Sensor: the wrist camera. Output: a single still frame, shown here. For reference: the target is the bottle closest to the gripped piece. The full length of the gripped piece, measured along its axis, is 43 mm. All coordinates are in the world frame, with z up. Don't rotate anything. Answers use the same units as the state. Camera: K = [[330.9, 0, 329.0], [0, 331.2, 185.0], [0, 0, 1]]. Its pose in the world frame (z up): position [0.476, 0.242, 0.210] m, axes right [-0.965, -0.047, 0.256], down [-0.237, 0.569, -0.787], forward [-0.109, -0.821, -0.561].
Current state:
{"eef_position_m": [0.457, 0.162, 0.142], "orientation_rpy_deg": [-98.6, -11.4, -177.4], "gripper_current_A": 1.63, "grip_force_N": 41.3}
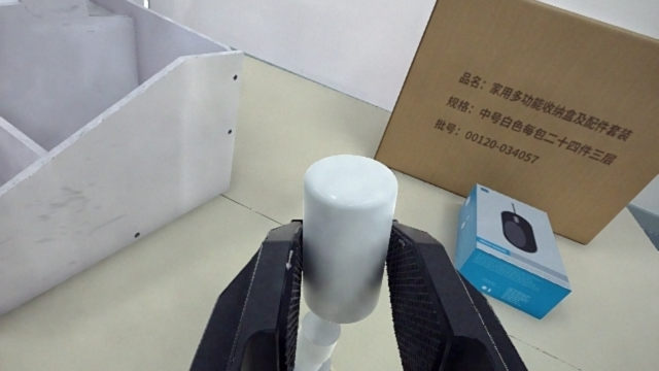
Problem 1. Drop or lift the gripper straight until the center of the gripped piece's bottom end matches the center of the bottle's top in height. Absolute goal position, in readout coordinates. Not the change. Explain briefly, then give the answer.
Now at [0.457, 0.162, 0.142]
Move by [0.000, 0.000, -0.023]
x: 0.457 + 0.000 = 0.457
y: 0.162 + 0.000 = 0.162
z: 0.142 - 0.023 = 0.119
Answer: [0.457, 0.162, 0.119]

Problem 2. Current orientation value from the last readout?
[-98.6, -11.4, -177.4]

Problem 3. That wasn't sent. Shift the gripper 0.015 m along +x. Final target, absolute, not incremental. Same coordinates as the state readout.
[0.472, 0.162, 0.142]
